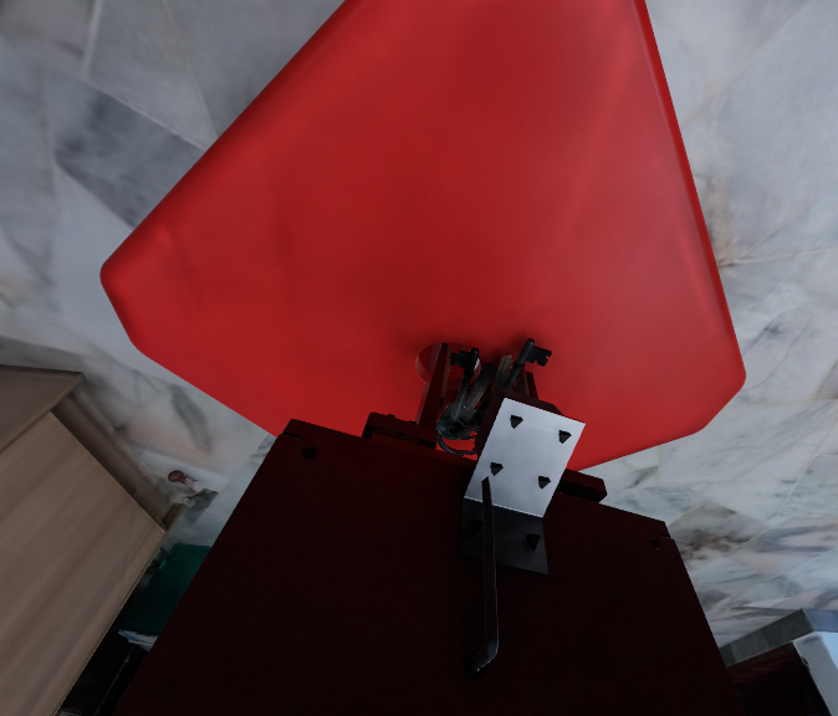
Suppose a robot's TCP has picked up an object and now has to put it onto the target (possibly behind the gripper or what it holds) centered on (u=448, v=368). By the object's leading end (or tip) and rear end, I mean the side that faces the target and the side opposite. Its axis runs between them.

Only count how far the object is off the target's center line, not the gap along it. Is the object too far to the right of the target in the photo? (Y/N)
Y

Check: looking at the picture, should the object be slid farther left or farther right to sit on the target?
Farther left

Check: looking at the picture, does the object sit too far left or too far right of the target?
Too far right

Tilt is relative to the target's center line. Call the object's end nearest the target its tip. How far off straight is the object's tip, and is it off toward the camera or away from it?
3°, away from the camera

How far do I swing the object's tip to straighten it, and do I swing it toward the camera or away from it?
3°, toward the camera

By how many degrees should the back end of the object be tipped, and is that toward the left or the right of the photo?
2°, toward the right.

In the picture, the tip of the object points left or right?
right

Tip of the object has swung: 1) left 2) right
2

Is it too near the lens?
No
